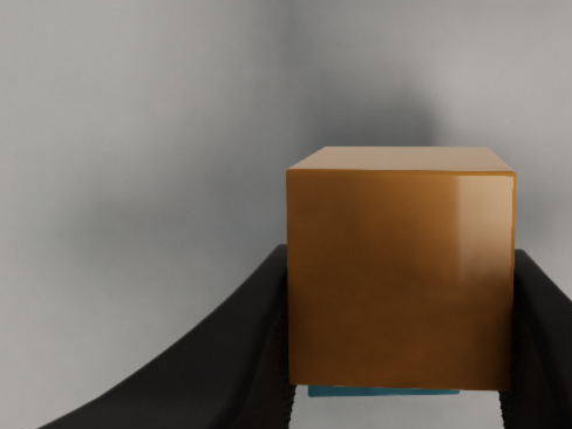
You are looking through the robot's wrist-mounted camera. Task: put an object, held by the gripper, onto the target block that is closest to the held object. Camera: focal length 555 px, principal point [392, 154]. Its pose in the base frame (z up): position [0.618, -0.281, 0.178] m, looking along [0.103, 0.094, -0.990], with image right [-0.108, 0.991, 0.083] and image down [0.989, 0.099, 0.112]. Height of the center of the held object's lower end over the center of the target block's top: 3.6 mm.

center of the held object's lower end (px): [404, 226]
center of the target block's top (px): [386, 324]
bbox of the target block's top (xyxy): [306, 247, 467, 400]
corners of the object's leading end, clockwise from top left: [323, 144], [488, 146], [484, 307], [324, 302]
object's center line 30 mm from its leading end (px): [400, 264]
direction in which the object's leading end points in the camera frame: [0.05, -0.12, 0.99]
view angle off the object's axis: 14 degrees
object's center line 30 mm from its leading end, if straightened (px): [420, 263]
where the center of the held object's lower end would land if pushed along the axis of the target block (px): [403, 223]

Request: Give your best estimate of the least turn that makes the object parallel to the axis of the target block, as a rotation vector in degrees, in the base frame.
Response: [-7, -1, 0]

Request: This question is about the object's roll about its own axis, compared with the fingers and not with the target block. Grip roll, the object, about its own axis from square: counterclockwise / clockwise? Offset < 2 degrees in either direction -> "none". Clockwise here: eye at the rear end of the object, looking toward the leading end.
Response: none

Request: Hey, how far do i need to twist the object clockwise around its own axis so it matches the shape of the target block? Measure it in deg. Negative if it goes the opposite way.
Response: +1

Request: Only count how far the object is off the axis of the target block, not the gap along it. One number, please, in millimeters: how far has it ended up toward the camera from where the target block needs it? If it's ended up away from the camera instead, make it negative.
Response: +24.6 mm

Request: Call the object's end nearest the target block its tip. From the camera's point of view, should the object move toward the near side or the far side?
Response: Toward the far side.

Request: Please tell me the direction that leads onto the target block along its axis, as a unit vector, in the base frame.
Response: [0.00, 0.00, -1.00]

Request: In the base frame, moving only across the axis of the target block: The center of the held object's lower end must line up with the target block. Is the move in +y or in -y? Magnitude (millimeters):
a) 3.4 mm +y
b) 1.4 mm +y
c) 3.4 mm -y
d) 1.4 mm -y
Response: d

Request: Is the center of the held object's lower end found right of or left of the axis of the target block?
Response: right

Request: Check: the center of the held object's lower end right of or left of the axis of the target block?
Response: right

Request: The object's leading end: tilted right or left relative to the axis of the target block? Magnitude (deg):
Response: right, 7 degrees

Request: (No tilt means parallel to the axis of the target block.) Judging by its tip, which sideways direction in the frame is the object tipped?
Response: Right
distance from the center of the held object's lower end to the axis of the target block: 26.9 mm
